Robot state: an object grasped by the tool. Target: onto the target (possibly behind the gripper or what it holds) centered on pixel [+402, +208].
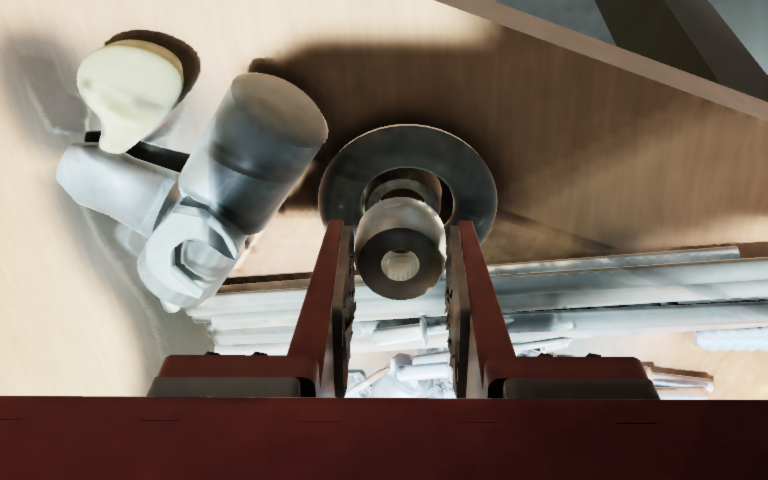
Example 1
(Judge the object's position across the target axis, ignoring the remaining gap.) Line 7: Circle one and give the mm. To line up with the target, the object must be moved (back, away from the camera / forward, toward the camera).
Back, away from the camera, 9 mm
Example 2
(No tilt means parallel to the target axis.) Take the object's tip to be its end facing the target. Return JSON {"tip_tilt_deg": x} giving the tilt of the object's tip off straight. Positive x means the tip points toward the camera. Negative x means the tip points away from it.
{"tip_tilt_deg": -7}
